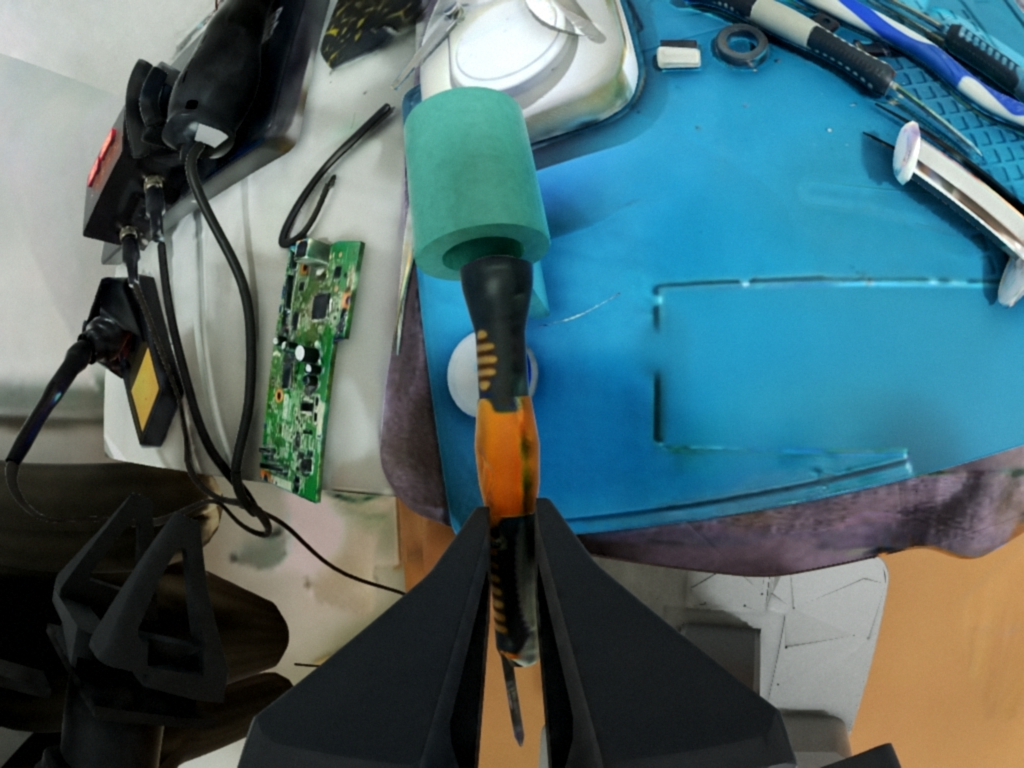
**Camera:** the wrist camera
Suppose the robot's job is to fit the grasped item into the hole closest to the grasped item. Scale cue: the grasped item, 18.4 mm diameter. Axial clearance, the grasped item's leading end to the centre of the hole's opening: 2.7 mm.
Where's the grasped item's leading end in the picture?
(496, 261)

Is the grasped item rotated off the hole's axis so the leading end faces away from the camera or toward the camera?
toward

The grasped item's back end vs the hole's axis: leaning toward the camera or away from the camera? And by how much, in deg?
away, 6°

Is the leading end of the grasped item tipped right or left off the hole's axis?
right

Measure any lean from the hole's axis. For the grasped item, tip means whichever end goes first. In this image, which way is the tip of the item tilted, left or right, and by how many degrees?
Right, 5 degrees

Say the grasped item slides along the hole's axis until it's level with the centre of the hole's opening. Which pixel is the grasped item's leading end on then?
(494, 251)

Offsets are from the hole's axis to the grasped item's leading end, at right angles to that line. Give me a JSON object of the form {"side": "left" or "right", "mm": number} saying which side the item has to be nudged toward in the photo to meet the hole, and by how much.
{"side": "left", "mm": 3}

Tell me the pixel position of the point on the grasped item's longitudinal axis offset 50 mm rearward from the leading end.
(508, 466)

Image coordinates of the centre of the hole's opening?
(483, 255)

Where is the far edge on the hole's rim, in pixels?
(486, 271)

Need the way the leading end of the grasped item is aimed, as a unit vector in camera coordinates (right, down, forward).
[-0.06, -1.00, 0.04]

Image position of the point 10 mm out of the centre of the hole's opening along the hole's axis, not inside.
(488, 292)
